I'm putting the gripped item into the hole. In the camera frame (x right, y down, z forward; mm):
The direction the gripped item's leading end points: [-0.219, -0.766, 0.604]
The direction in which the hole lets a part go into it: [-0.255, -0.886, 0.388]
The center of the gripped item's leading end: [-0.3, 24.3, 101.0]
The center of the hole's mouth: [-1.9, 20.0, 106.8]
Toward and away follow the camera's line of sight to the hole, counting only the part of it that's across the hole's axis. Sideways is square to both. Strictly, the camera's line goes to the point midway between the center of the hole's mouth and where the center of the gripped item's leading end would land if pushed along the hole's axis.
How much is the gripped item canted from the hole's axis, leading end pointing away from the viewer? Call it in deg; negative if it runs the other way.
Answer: 14

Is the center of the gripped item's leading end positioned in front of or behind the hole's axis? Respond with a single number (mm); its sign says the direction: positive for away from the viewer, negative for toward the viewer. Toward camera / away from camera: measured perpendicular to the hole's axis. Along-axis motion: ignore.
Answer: -3.6

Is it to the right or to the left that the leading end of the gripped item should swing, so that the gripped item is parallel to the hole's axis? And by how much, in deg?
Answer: 1° left
